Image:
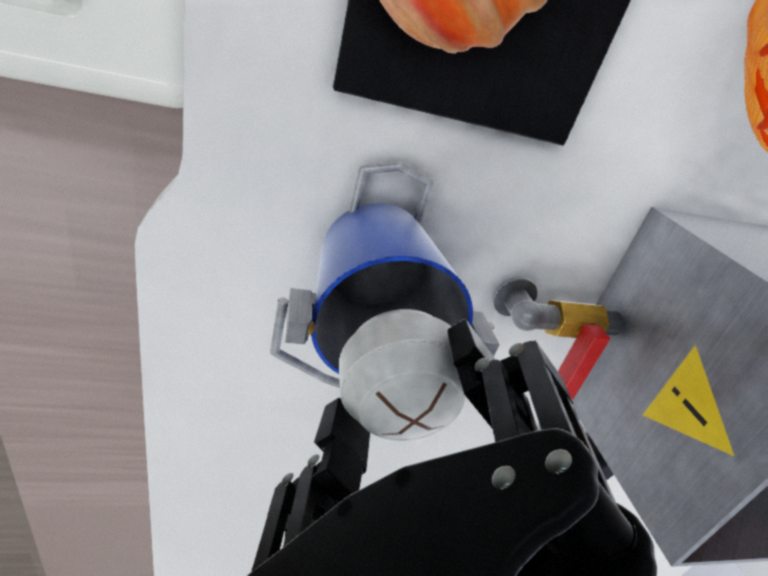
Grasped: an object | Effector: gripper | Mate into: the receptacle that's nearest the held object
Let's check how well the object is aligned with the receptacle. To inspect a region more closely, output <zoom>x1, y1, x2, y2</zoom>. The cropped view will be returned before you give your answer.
<zoom>220, 150, 530, 460</zoom>
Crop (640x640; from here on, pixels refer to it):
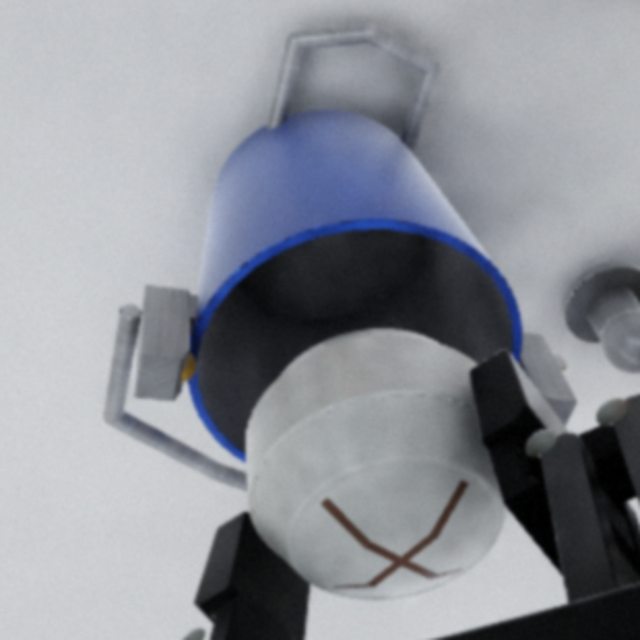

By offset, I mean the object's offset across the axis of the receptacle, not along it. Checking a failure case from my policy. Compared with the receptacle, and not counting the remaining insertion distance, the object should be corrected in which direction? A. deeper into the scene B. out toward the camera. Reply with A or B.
A

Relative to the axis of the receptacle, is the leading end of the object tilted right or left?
Right

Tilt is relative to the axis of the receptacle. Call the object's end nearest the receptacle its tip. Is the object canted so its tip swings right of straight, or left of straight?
Right
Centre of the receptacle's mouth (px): [358, 366]
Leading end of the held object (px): [368, 405]
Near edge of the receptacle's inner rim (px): [325, 234]
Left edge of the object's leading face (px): [267, 428]
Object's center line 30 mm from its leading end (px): [397, 539]
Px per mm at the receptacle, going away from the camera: 3.9
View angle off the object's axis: 44°
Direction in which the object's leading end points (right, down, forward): [-0.12, -0.59, 0.80]
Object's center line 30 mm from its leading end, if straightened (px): [401, 535]
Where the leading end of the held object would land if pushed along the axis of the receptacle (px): [356, 355]
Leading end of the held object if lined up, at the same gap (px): [370, 416]
